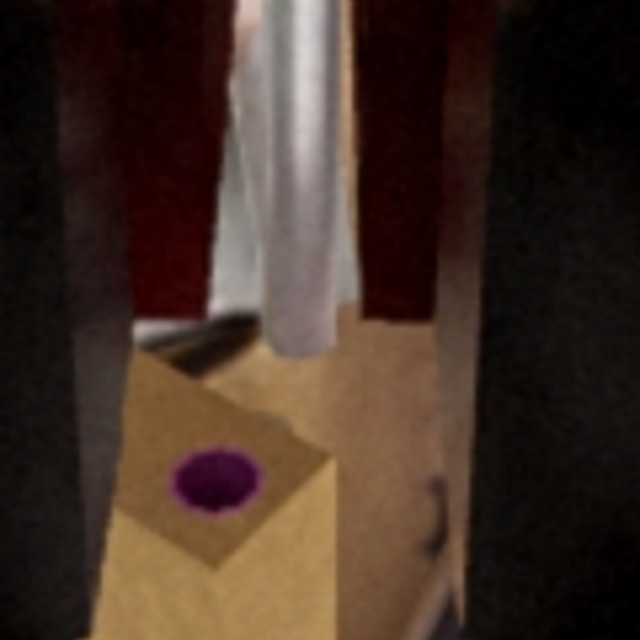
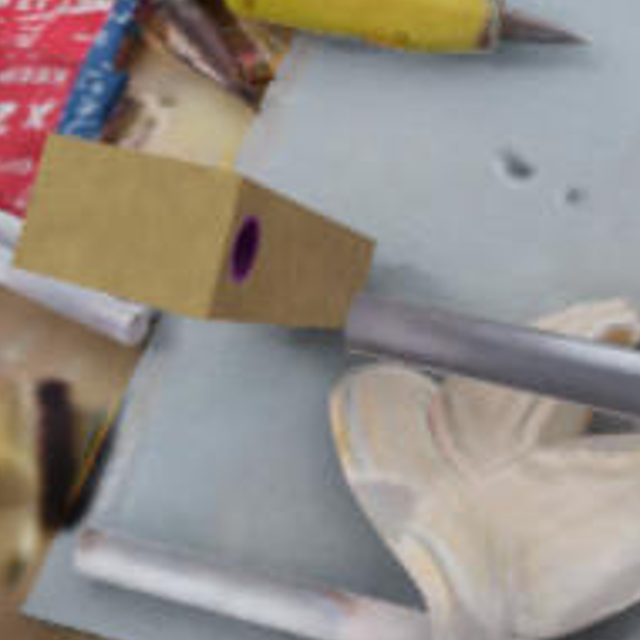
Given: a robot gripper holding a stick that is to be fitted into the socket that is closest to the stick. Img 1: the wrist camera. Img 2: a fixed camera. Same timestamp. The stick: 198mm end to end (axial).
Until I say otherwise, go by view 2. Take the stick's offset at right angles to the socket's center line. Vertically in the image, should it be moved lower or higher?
Higher

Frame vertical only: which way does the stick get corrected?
Toward the top

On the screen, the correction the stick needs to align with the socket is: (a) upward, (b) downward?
(a) upward

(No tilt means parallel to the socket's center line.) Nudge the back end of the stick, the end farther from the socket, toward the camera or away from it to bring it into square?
Away from it

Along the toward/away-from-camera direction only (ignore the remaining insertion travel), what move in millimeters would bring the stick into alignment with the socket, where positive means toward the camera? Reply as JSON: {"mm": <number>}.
{"mm": -6.4}

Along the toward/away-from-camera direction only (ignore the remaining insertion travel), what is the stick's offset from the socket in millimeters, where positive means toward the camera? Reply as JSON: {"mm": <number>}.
{"mm": 6.4}

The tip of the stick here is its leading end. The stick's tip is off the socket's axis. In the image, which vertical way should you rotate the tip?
Up
